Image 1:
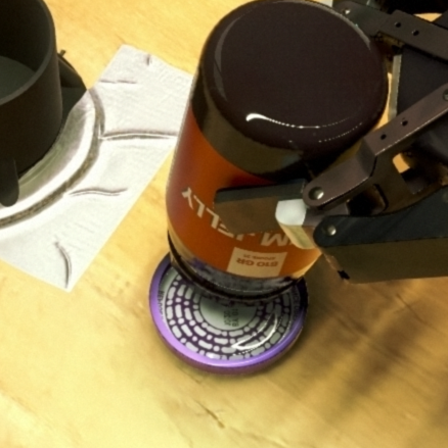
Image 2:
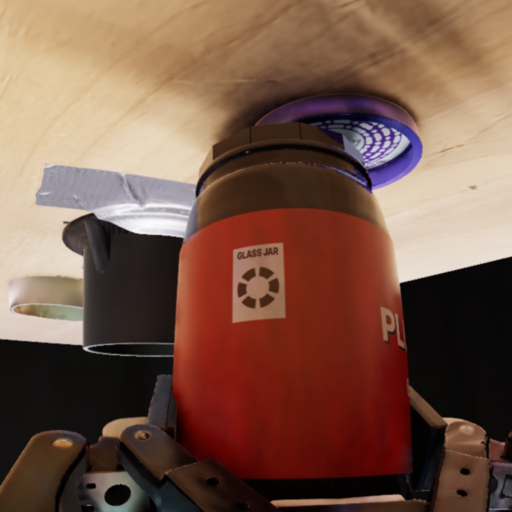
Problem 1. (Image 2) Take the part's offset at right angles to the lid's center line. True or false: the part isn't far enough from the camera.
True
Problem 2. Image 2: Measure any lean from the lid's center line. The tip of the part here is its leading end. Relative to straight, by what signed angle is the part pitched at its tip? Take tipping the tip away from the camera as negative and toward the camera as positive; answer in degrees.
-8°
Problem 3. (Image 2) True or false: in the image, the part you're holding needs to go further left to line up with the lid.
False
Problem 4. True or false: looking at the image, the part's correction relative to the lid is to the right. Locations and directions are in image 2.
True
